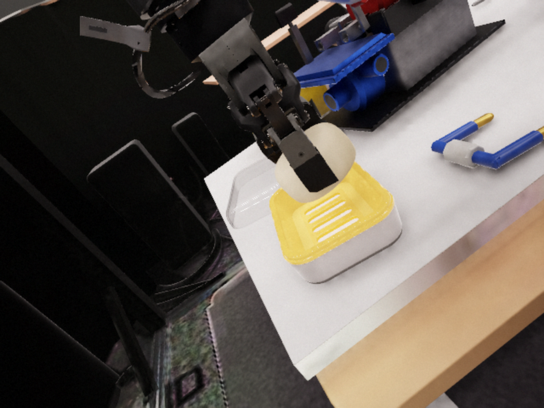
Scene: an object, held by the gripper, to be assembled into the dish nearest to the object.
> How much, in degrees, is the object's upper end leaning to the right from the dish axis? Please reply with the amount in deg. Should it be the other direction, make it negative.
-13
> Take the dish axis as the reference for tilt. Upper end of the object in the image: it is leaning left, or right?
left
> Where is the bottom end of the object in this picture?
[325, 174]
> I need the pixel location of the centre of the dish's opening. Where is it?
[318, 197]
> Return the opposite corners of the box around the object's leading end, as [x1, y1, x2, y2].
[297, 146, 357, 204]
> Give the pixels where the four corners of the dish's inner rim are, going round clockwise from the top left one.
[270, 195], [339, 153], [389, 201], [290, 259]
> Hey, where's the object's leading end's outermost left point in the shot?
[297, 199]
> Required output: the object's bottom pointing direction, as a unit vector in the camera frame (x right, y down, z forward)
[0.69, 0.62, 0.37]
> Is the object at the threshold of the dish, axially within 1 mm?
no
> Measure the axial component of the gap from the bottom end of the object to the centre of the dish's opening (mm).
16
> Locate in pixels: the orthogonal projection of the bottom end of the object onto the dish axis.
[310, 183]
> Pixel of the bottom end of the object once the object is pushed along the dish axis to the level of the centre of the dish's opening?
[333, 189]
